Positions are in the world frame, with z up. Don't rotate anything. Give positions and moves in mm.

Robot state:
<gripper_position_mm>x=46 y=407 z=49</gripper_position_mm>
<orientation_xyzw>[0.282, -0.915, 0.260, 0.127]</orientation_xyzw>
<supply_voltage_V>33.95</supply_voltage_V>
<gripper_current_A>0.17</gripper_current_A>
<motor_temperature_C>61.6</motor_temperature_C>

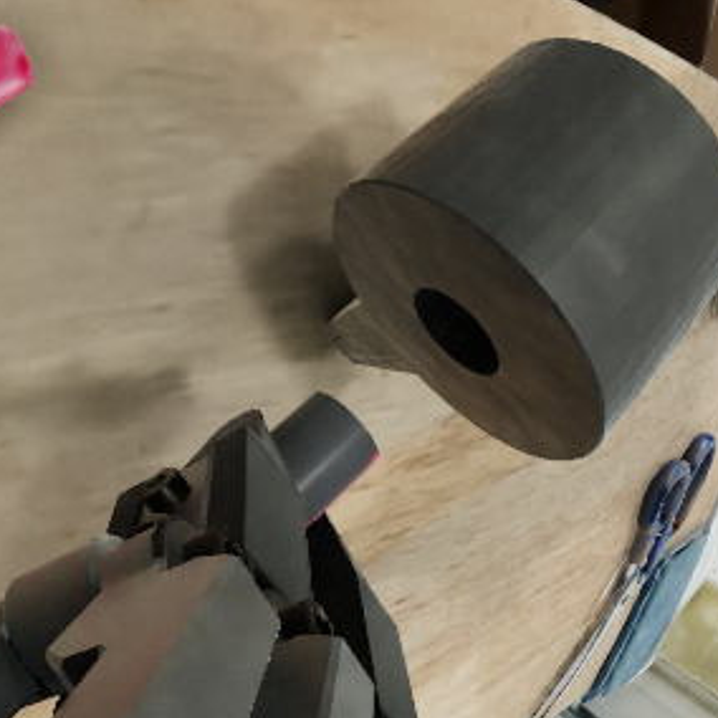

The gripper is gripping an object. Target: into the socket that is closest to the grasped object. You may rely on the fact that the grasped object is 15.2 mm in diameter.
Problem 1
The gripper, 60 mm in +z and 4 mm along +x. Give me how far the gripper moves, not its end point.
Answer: x=4 y=0 z=60
